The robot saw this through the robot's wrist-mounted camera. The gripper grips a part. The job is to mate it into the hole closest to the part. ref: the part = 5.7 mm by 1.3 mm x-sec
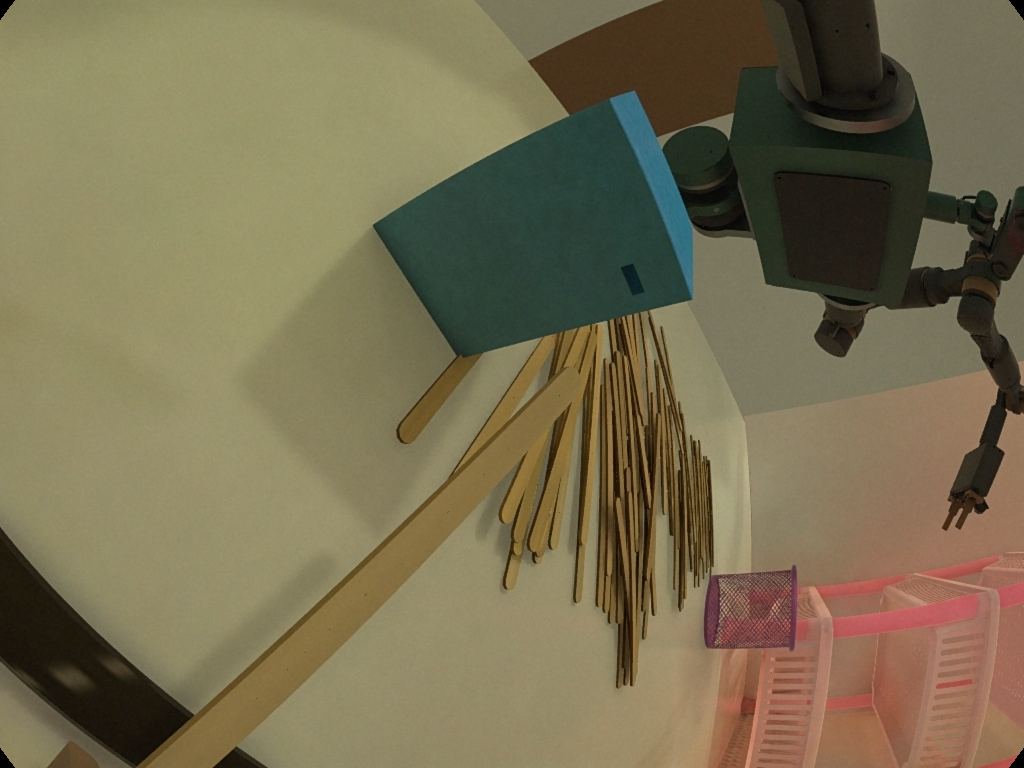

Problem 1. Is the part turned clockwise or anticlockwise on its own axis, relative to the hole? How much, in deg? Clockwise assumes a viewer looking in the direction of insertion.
clockwise, 1°

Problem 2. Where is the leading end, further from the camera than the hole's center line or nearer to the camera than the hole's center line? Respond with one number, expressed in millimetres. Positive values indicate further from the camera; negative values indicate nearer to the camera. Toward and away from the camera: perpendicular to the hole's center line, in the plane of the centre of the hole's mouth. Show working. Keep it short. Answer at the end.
Leading end at [576, 374], hole at [632, 279]
Gap along the axis ≈ 27.7 mm
Pushed straight in, it lands at [603, 301]
Its miss has a component of 30.1 px further from the camera
Scale that way ≈ 3.77 px/mm
Offset = 30.1 / 3.77 = 8.0 mm
So: 8.0

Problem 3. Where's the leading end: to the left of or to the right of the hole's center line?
left

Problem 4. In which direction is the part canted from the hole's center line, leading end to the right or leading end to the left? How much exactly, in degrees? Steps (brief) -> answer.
Leading end at [576, 374]
50 mm back along its center line: [376, 578]
If it were straight, that would be at [465, 637]
The difference has a component of 102.9 px to the left
At about 8.37 px/mm, that's 102.9 / 8.37 = 12.3 mm
Its tail end leans asin(12.3 / 50) = 14° that way, so its leading end points to the right
So: right, 14°

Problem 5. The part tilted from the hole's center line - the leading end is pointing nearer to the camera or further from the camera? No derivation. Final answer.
further

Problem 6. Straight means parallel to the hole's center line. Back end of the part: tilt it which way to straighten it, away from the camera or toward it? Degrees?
Away from the camera, 3°
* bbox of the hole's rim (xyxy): [620, 263, 644, 295]
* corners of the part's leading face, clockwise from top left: [569, 363], [574, 362], [583, 385], [577, 386]
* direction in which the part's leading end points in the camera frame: [0.56, -0.50, 0.66]
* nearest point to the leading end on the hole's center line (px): [612, 350]
